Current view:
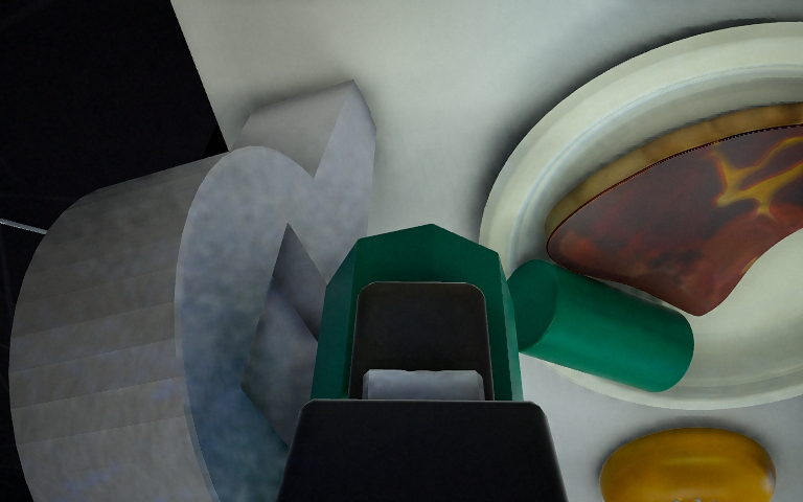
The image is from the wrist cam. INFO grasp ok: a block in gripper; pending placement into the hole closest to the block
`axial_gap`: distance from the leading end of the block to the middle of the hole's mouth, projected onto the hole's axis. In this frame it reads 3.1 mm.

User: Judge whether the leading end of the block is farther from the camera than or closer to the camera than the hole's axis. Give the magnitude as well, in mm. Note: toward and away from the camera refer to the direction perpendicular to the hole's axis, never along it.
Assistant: Closer, 0.1 mm
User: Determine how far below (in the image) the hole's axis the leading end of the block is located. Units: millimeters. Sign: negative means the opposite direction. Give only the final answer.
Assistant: +4.7
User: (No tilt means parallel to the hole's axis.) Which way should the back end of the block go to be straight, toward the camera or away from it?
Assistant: Toward the camera, by 6°.
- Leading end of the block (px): [329, 381]
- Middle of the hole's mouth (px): [311, 360]
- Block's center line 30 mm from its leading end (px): [474, 356]
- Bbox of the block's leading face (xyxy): [300, 280, 351, 494]
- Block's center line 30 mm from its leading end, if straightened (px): [470, 356]
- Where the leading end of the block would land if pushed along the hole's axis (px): [315, 383]
